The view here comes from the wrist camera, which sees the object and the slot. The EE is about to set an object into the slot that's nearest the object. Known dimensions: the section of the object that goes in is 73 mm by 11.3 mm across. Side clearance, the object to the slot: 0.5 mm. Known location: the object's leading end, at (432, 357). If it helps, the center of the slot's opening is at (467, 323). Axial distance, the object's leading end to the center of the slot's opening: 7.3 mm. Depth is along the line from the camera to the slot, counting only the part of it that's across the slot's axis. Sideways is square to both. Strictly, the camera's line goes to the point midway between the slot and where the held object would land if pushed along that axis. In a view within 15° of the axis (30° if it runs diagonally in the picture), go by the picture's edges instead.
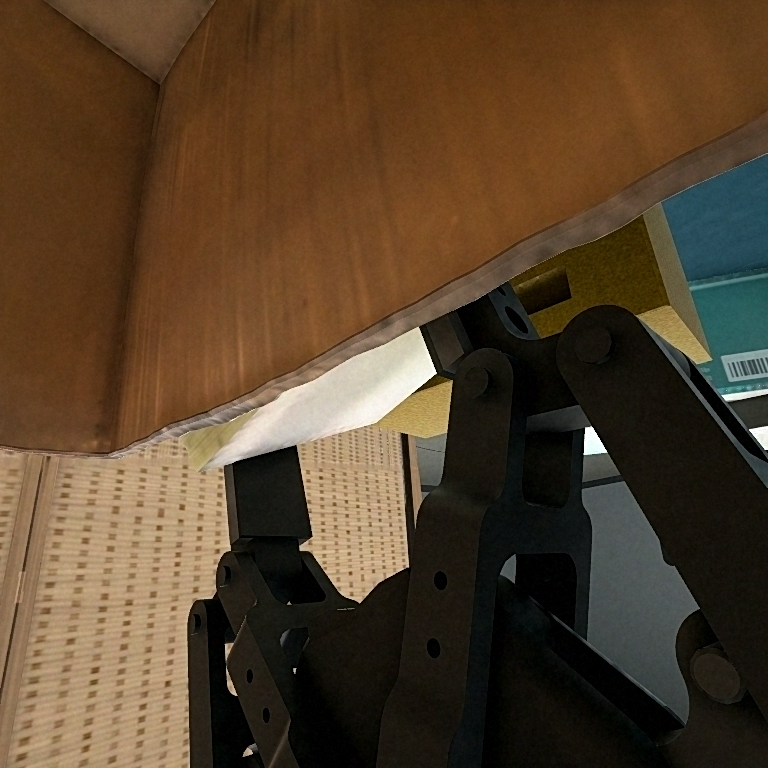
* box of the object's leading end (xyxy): [362, 276, 521, 423]
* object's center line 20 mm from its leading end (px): (400, 360)
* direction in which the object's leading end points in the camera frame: [0.59, -0.09, 0.80]
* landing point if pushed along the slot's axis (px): (444, 362)
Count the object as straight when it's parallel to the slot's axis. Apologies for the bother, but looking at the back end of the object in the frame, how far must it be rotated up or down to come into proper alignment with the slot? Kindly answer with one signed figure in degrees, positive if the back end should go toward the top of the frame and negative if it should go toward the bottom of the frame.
+13°
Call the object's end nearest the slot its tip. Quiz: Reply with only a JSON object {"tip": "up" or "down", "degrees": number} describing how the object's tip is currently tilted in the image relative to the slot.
{"tip": "up", "degrees": 13}
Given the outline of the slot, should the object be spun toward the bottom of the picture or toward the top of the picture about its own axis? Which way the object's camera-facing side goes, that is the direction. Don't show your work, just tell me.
down
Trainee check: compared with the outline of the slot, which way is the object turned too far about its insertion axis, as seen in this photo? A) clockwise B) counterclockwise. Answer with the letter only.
B
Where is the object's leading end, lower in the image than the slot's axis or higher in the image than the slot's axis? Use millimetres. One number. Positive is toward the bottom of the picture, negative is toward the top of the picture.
16.2
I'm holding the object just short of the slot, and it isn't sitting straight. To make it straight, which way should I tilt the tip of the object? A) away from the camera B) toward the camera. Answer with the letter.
B
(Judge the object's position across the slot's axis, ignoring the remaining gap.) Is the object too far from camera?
Yes
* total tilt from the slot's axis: 20°
